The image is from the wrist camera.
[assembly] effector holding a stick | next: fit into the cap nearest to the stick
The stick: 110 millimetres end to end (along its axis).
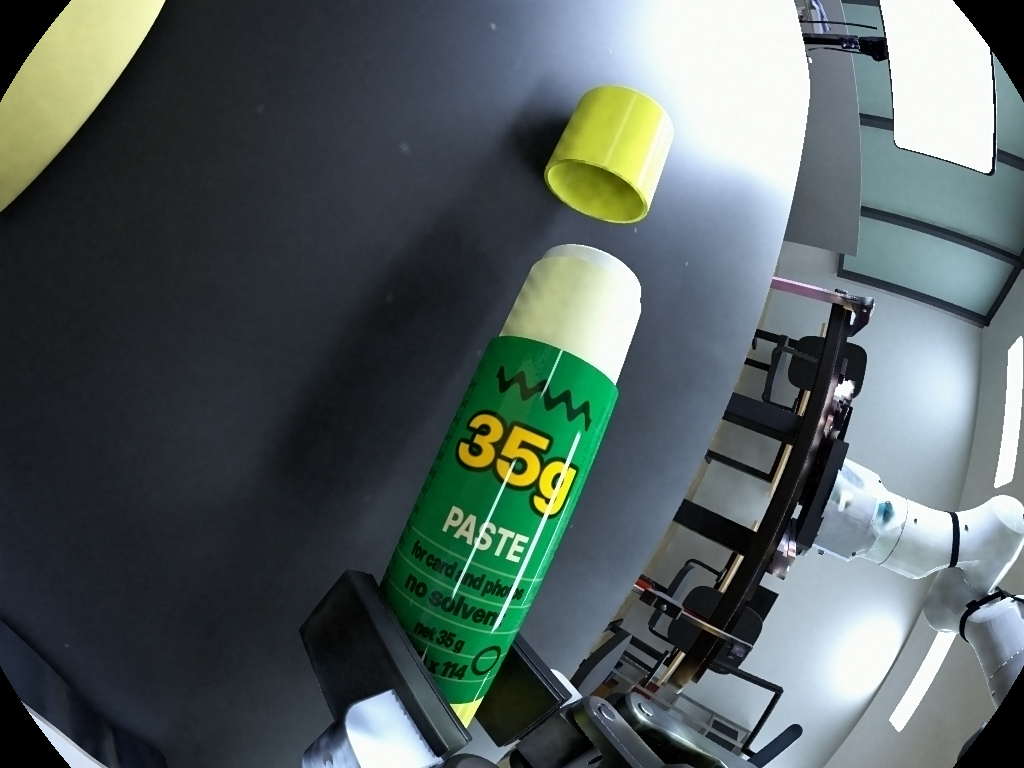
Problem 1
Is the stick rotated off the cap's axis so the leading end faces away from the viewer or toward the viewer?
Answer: away
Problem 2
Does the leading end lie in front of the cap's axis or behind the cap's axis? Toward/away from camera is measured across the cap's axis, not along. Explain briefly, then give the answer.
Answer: Leading end at x=591, y=277, cap at x=595, y=193
Gap along the axis ≈ 26.1 mm
Pushed straight in, it lands at x=626, y=189
Its miss has a component of 15.7 px toward the viewer
Scale that way ≈ 1.81 px/mm
Offset = 15.7 / 1.81 = 8.7 mm
Final answer: in front
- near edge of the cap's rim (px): x=603, y=168
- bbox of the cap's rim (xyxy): [548, 162, 643, 221]
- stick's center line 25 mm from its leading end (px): x=552, y=370
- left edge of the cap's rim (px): x=547, y=175
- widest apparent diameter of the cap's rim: 101 px
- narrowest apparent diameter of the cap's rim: 47 px
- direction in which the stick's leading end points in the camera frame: [0.40, -0.89, 0.23]
